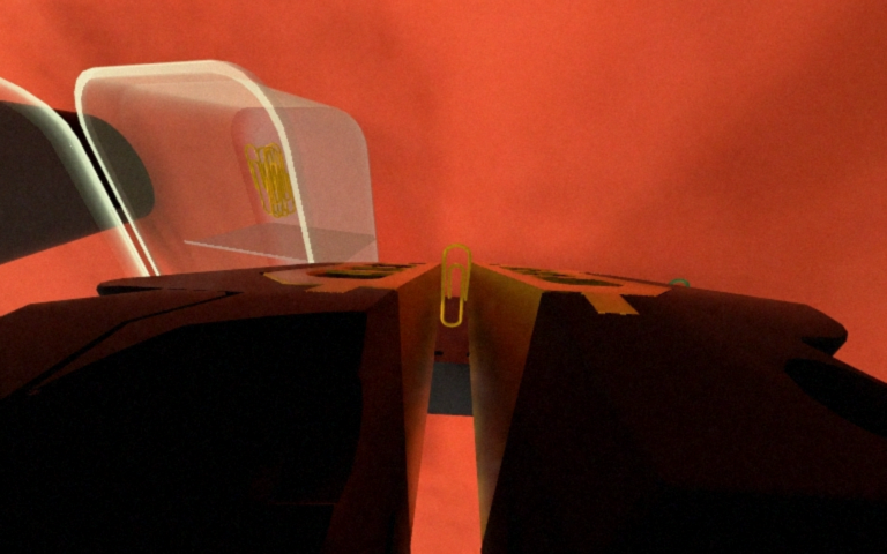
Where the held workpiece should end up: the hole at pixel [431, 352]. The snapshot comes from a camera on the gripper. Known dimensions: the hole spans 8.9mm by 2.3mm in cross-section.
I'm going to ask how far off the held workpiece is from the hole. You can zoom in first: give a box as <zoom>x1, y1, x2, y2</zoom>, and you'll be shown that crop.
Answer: <zoom>380, 230, 530, 380</zoom>
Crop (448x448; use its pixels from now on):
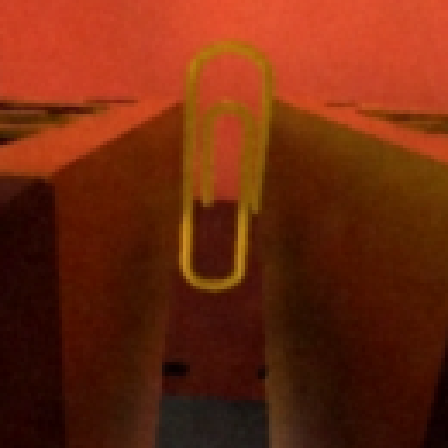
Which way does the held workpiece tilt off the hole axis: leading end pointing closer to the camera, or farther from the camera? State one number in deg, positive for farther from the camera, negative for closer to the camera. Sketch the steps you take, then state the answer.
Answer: If it were straight, the held workpiece would be seen about 53° from end-on
It's seen about 43° from end-on
Its rear end leans 53 - 43 = 10° closer to the camera, so its leading end points farther from the camera
Answer: +10
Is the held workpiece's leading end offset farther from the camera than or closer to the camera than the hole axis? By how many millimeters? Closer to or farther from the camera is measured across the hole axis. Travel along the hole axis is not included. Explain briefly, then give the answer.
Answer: Leading end at (211, 288), hole at (154, 368)
Gap along the axis ≈ 10.9 mm
Pushed straight in, it lands at (209, 357)
Its miss has a component of 11.0 px farther from the camera
Scale that way ≈ 5.41 px/mm
Offset = 11.0 / 5.41 = 2.0 mm
Answer: 2.0 mm farther
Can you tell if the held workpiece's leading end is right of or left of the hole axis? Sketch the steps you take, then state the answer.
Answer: Leading end at (211, 288), hole at (154, 368)
Gap along the axis ≈ 10.9 mm
Pushed straight in, it lands at (209, 357)
Its miss has a component of 55.8 px right
Scale that way ≈ 7.8 px/mm
Offset = 55.8 / 7.8 = 7.2 mm
Answer: Right
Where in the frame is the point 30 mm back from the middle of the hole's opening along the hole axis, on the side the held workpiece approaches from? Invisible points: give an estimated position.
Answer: (151, 159)
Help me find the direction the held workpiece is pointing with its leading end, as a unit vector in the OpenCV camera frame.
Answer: [-0.02, 0.80, 0.60]
